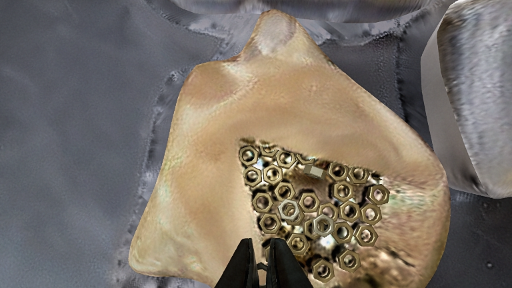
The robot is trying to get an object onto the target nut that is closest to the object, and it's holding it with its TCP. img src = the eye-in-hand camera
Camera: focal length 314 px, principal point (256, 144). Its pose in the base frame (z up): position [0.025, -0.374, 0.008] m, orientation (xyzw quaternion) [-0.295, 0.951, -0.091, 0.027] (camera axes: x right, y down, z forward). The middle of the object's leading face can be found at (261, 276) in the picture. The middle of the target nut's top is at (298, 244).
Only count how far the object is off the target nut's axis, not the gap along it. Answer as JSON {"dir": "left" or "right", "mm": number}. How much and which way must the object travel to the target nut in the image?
{"dir": "right", "mm": 15.1}
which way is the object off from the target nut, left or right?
left
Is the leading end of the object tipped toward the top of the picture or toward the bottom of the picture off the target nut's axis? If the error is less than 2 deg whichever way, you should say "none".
Down
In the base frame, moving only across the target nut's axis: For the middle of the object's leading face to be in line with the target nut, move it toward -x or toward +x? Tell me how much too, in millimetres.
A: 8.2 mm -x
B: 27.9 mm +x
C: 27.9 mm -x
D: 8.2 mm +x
A
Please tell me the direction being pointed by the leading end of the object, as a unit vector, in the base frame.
[-0.09, 0.10, -0.99]
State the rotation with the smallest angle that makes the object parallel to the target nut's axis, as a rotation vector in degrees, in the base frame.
[-6, -5, 0]
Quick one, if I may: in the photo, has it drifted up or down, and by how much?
Down, 7.4 mm
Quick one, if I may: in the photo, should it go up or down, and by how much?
Up, 7.4 mm
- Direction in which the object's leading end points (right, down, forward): [0.02, 0.32, 0.95]
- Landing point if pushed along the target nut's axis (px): (260, 264)
